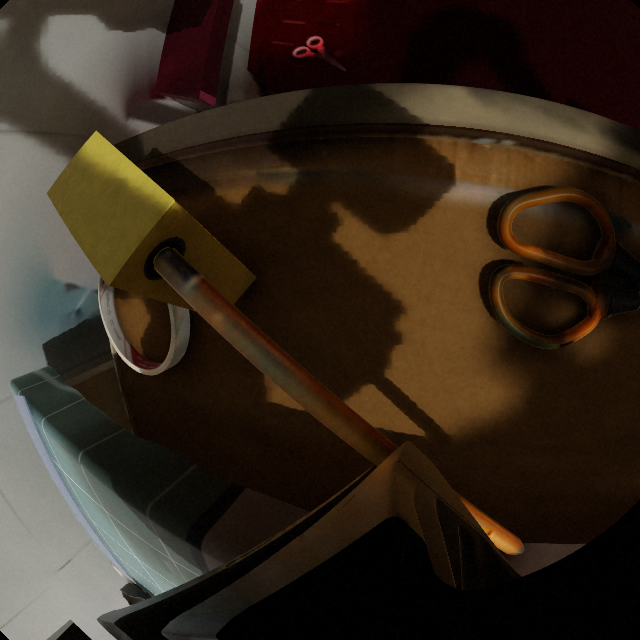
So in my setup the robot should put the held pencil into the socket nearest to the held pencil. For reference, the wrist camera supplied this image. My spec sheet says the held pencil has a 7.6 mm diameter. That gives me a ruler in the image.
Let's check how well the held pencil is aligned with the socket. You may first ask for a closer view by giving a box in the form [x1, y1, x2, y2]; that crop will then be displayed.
[90, 190, 210, 310]
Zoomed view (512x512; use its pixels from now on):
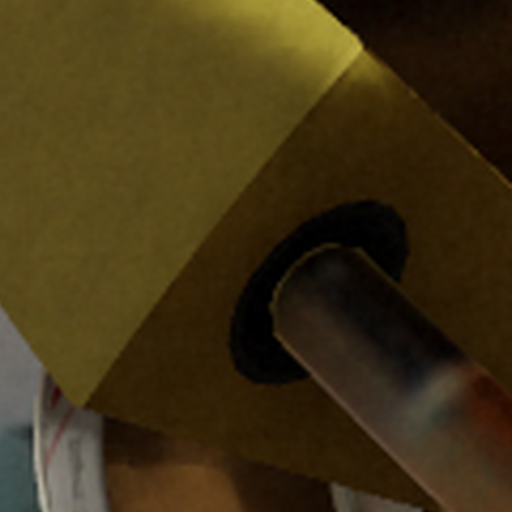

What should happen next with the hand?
Swing the held pencil's tail end 7.7° toward the camera, pivoting on its leading end. Move the held pencil 5 mm away from the camera. Then guide it straight in.

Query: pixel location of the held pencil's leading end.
[304, 279]

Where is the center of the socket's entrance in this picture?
[320, 295]

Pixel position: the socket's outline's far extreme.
[356, 332]

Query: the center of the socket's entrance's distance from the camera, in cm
9.0 cm

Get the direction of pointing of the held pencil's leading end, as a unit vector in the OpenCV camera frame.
[-0.75, -0.67, -0.04]

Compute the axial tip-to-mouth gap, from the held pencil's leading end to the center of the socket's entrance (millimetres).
1 mm

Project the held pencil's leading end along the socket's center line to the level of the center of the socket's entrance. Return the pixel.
[291, 265]

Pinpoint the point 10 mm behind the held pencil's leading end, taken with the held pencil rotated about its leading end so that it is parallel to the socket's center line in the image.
[398, 376]
